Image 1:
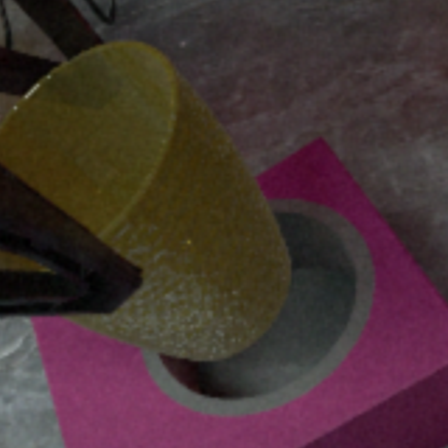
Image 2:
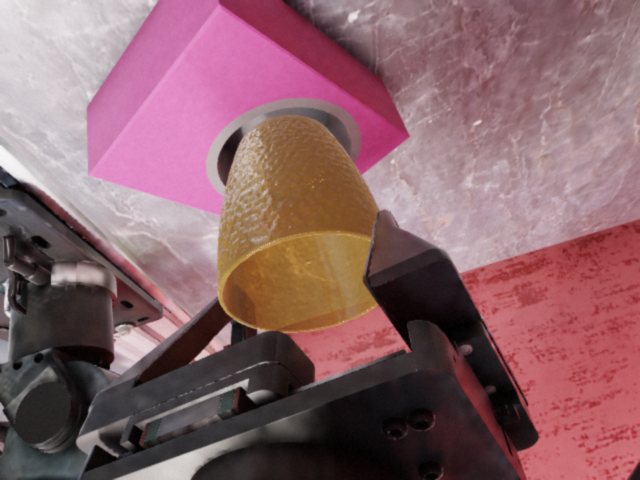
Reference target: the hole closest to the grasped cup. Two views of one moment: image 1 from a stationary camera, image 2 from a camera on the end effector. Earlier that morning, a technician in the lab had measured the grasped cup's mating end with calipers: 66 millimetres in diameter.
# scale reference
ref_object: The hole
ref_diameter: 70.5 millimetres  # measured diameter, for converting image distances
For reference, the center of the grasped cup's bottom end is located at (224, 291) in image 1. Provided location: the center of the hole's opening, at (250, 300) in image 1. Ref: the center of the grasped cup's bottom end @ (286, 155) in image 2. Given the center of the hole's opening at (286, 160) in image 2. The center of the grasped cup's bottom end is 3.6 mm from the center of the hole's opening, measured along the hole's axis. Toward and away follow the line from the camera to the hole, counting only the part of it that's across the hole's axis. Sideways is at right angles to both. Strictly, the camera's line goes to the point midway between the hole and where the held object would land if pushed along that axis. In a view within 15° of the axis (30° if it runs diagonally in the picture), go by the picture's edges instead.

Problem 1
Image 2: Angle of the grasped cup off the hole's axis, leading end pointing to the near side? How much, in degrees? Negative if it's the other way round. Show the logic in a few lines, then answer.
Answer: If it were straight, the grasped cup would be seen about 49° from end-on
It's seen about 42° from end-on
Its tail end leans 49 - 42 = 7° to the near side, so its leading end points to the far side
=> -7
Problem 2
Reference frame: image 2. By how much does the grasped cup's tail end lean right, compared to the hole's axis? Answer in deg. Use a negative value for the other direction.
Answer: -5
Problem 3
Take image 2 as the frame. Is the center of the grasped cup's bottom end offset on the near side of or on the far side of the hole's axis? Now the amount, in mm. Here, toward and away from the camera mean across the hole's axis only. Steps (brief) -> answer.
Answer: Image 2: leading end at (286, 155), hole at (286, 160)
Image 1: leading end at (224, 291), hole at (250, 300)
Let g be the gap along the axis, d the offset away from image 2's camera, and s the offset to the right in image 2
s ≈ 1.1 mm
In image 2 it looks -2.4 mm out along the axis: 0.76 g + 0.64 d = -2.4
In image 1 it looks 7.1 mm out along the axis: 0.63 g - 0.53 d + 0.57 s = 7.1
Solving: g = 3.6 mm, d = -8.0 mm
=> 8.0 mm to the near side
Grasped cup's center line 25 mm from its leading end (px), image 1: (181, 255)
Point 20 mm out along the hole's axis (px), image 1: (225, 266)
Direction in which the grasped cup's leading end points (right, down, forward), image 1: [0.56, 0.43, 0.71]
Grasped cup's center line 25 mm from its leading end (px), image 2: (293, 190)
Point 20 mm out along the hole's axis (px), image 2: (295, 190)
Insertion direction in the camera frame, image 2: [-0.26, -0.83, 0.50]
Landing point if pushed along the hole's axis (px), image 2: (285, 149)
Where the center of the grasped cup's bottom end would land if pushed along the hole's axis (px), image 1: (228, 297)
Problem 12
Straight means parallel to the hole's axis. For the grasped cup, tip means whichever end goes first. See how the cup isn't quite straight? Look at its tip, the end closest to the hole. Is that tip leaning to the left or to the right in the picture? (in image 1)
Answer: Right
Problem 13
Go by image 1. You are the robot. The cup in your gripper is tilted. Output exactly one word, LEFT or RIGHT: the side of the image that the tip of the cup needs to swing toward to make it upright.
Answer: LEFT
